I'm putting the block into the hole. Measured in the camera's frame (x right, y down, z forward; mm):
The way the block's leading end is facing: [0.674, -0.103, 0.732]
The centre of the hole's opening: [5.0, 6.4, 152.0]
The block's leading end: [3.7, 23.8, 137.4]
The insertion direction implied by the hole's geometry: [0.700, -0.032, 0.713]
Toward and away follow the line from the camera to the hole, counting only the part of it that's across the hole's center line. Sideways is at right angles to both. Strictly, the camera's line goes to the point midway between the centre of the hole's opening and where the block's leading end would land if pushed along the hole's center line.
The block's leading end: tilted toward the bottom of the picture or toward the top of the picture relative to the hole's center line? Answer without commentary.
Up
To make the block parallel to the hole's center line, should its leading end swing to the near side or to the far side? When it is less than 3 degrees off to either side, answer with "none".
none
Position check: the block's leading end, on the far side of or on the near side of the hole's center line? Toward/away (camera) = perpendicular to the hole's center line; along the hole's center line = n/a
Near side
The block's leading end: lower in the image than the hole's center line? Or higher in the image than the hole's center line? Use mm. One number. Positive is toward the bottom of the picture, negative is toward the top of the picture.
18
